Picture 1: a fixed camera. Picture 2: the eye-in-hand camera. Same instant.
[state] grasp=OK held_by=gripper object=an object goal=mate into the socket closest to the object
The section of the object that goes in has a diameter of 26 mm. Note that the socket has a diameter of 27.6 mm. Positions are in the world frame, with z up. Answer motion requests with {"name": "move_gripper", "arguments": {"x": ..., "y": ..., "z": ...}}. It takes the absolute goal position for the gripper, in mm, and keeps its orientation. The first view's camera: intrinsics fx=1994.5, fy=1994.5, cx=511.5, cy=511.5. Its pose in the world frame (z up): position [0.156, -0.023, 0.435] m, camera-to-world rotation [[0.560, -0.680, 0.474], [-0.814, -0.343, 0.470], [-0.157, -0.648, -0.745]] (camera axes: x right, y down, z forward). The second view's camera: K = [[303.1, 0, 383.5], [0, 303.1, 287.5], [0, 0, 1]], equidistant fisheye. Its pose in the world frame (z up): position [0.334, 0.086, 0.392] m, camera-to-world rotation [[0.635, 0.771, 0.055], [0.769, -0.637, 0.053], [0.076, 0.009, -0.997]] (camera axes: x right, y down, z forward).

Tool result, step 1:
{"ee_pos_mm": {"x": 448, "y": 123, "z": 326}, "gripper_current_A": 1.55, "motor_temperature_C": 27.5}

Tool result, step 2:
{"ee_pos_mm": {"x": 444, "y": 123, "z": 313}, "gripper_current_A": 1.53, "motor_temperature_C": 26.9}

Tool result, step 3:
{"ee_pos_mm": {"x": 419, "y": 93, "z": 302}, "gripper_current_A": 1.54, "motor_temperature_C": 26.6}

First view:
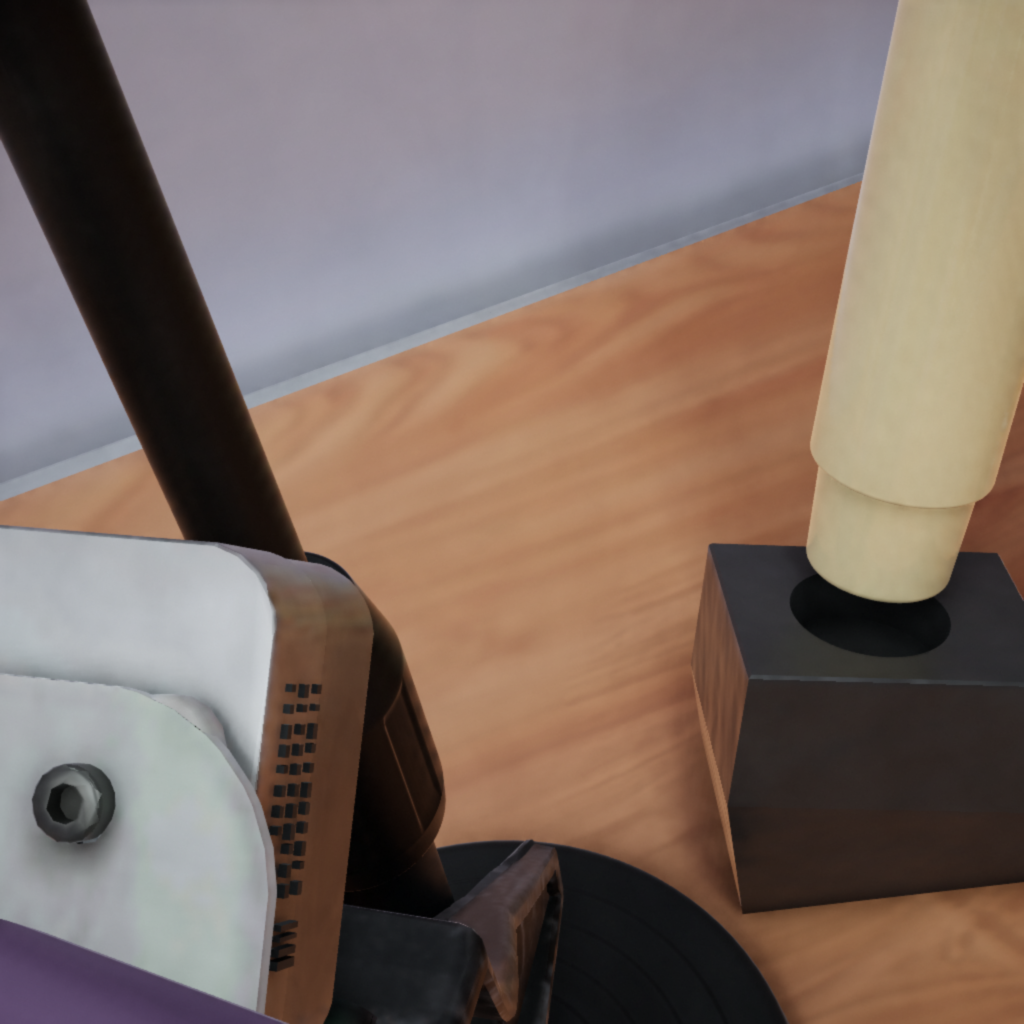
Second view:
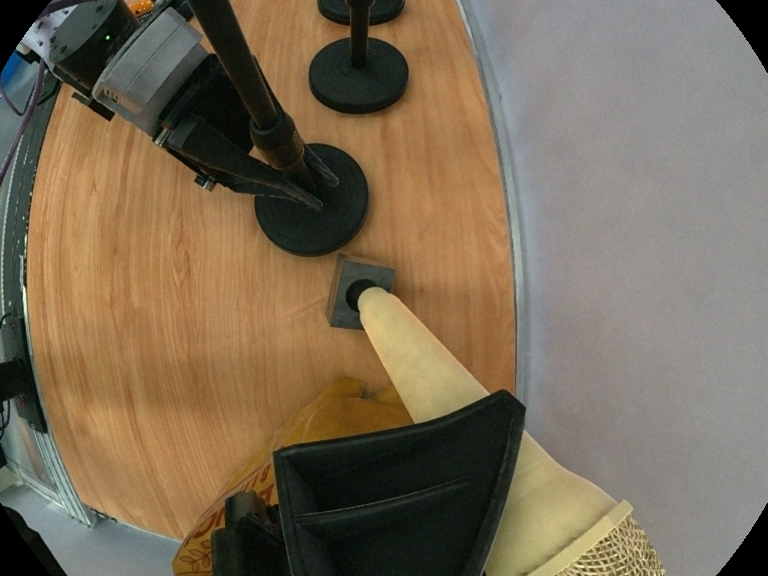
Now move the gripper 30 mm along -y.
{"name": "move_gripper", "arguments": {"x": 419, "y": 63, "z": 302}}

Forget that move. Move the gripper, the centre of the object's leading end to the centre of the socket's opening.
{"name": "move_gripper", "arguments": {"x": 410, "y": 90, "z": 301}}

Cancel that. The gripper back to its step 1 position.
{"name": "move_gripper", "arguments": {"x": 448, "y": 123, "z": 326}}
